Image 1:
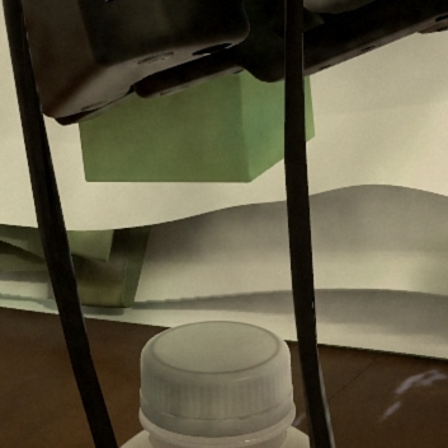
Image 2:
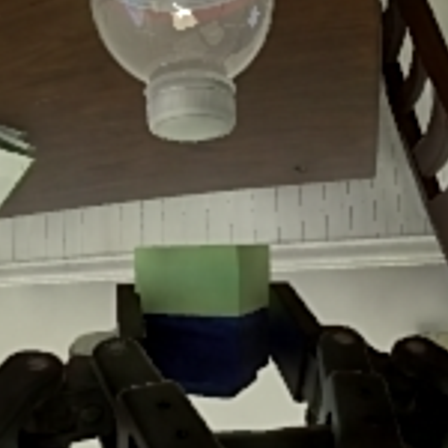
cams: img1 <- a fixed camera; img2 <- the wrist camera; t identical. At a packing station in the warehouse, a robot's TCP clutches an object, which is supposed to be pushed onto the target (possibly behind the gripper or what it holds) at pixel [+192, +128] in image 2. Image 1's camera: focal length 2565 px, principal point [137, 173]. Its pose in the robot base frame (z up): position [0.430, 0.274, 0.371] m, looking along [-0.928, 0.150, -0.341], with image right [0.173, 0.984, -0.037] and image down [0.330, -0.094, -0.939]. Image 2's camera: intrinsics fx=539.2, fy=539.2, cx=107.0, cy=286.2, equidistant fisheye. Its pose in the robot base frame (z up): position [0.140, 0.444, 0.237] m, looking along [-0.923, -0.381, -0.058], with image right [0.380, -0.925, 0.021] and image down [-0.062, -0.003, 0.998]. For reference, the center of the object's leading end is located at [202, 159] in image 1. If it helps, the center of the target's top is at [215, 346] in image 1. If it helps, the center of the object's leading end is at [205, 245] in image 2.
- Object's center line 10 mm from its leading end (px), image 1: [196, 105]
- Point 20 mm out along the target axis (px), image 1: [212, 245]
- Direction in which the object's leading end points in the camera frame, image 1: [0.11, 0.96, 0.24]
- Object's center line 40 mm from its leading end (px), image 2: [206, 375]
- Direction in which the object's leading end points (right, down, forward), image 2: [-0.03, -1.00, -0.07]
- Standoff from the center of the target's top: 37.4 mm
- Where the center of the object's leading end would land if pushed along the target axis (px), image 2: [199, 128]
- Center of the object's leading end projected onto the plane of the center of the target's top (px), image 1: [207, 350]

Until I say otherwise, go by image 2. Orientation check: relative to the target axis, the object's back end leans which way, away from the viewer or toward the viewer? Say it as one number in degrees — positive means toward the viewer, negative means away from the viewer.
-7

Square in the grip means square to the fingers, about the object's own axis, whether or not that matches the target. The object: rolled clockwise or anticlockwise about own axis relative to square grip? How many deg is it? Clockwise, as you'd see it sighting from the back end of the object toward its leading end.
Anticlockwise, 33 degrees

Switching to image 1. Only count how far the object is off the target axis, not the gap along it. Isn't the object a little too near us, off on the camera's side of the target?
Yes

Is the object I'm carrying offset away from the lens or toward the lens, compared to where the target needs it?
It's offset toward the lens.
